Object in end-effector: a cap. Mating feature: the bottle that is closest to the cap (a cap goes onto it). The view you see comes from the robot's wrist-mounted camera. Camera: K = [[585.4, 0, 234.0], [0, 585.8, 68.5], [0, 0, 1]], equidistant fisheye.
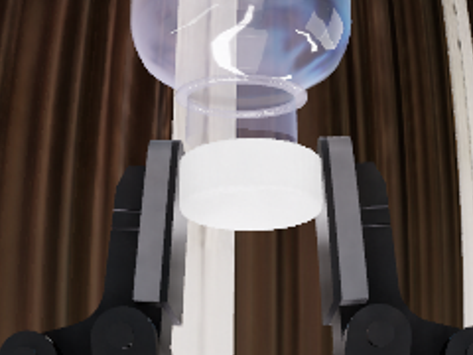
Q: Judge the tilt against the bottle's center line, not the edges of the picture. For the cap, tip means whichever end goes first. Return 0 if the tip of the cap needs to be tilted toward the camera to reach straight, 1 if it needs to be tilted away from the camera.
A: 0

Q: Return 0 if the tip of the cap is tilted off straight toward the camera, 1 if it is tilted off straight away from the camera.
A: 1

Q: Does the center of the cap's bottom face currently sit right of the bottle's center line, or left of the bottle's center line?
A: Right

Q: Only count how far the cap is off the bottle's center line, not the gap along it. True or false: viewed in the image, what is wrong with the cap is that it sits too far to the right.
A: True

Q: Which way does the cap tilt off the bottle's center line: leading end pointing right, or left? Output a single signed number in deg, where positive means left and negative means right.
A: 0

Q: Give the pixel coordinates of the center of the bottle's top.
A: [241, 101]

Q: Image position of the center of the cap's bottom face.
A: [250, 166]

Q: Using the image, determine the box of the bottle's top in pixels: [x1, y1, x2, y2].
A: [174, 80, 307, 118]

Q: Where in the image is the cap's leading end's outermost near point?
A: [251, 137]

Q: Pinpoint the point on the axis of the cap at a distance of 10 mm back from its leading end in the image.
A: [250, 209]

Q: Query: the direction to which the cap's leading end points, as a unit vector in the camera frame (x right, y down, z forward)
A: [0.00, -0.86, 0.51]

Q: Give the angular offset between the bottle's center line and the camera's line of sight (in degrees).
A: 73

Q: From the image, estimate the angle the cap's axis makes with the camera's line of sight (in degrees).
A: 69

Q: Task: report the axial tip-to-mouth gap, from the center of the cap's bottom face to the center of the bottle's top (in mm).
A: 15.7

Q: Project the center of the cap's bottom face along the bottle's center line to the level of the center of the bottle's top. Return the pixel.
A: [250, 98]

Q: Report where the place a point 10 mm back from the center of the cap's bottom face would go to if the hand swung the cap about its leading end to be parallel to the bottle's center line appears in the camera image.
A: [250, 210]

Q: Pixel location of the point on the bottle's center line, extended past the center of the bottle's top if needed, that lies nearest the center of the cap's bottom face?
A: [241, 168]
